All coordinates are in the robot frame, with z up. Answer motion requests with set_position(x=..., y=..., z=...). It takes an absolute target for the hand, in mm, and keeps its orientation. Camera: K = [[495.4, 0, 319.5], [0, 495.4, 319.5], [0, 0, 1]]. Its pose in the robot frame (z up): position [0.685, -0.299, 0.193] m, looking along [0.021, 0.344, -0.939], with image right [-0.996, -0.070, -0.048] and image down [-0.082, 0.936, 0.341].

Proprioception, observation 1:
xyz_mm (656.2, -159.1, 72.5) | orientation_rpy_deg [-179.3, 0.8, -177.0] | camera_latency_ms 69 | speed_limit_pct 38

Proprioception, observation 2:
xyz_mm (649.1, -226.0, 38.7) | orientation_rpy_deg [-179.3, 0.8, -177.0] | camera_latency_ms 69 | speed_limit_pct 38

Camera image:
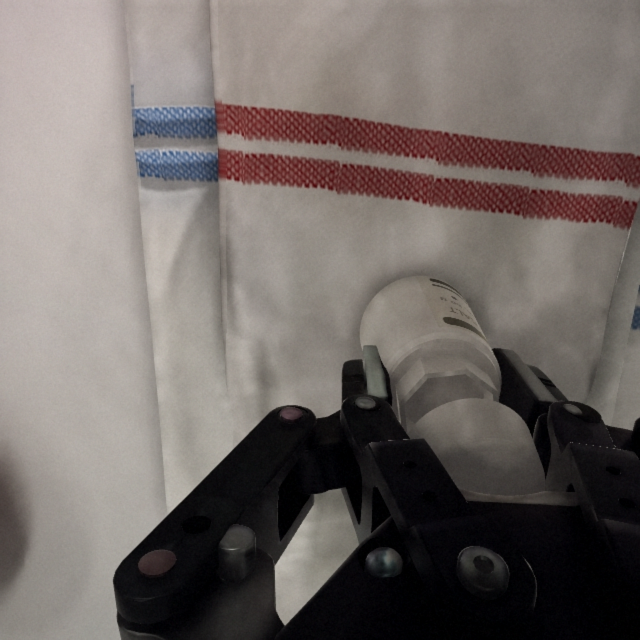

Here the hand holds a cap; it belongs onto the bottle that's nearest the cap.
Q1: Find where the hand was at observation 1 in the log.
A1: (656.2, -159.1, 72.5)
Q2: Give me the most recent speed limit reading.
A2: 38%
